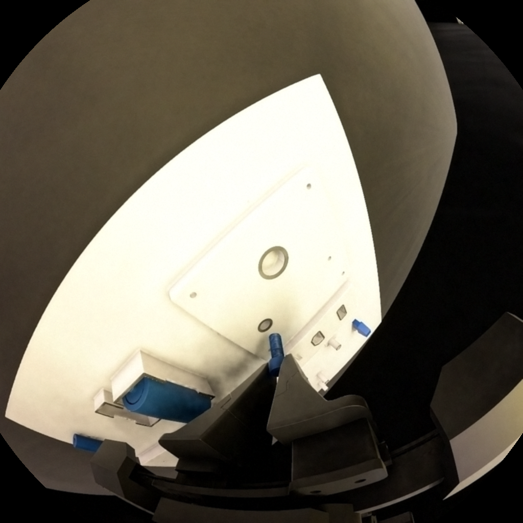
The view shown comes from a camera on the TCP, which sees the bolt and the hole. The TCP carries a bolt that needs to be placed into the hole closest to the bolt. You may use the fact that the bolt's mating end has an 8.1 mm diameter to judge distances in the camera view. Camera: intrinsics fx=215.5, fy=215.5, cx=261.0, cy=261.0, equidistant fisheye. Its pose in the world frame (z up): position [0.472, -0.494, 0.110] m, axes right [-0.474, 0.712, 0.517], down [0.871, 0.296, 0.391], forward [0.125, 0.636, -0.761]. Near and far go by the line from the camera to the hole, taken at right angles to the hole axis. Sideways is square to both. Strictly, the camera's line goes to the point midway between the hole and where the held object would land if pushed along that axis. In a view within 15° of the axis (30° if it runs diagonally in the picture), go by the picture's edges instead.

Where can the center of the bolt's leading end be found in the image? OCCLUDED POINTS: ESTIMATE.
(274, 336)
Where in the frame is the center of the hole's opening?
(265, 325)
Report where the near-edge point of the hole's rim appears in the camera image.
(262, 322)
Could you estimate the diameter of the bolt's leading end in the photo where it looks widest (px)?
12 px
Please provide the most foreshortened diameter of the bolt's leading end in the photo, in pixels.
7 px
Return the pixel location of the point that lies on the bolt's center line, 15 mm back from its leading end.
(277, 354)
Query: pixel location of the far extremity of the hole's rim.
(267, 328)
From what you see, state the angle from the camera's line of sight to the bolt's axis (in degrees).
51.5°
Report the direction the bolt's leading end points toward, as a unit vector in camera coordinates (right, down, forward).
[-0.07, -0.51, 0.86]
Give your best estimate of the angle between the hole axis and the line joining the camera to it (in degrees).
52.8°
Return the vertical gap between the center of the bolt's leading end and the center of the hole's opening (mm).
13 mm
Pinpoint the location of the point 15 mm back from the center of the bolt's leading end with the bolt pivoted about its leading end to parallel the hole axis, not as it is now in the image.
(287, 350)
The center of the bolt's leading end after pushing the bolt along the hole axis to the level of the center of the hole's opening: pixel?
(264, 325)
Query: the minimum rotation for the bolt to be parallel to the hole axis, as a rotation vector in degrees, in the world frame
[-20, -18, 0]
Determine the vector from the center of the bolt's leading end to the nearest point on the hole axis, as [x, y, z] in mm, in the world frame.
[0.0, 0.8, 0.0]
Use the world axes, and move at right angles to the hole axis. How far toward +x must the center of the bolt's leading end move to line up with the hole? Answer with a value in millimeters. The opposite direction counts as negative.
0
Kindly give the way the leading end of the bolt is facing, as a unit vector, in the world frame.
[-0.31, 0.34, -0.89]
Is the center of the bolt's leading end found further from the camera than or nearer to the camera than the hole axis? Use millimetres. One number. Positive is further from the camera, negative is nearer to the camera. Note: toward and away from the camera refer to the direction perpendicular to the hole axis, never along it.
-1
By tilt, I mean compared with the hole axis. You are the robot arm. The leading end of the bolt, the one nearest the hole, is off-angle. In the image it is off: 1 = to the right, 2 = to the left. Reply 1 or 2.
1
